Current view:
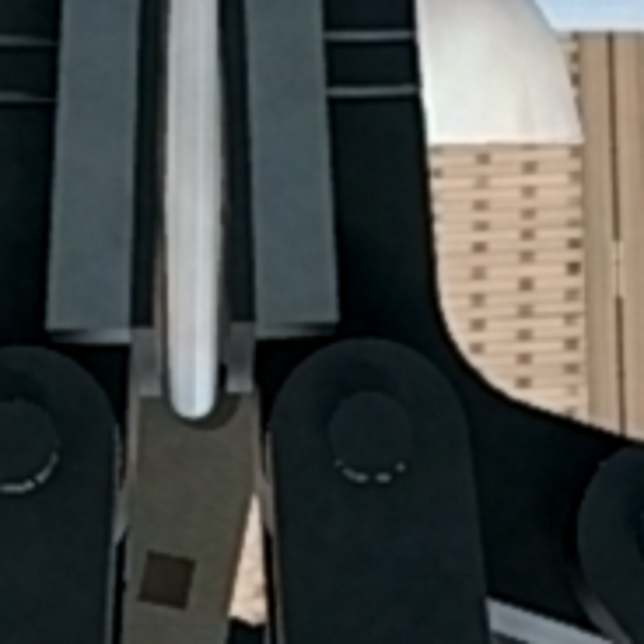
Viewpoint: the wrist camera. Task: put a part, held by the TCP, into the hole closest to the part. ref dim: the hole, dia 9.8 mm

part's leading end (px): (192, 397)
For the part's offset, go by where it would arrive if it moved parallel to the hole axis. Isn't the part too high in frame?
Yes
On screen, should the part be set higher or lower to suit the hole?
lower
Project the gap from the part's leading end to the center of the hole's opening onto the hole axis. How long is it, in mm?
Can't tell exactly from nearly end-on: about 0 to 18 mm. A side view would help.
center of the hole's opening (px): (205, 395)
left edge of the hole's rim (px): (169, 395)
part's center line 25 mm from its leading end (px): (192, 332)
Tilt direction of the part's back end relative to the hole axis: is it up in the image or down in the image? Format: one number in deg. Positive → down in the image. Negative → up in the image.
-26
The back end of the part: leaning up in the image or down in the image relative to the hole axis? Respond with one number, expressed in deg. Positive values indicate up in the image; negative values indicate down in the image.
26
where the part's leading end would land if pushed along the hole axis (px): (193, 383)
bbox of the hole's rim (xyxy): [170, 358, 240, 431]
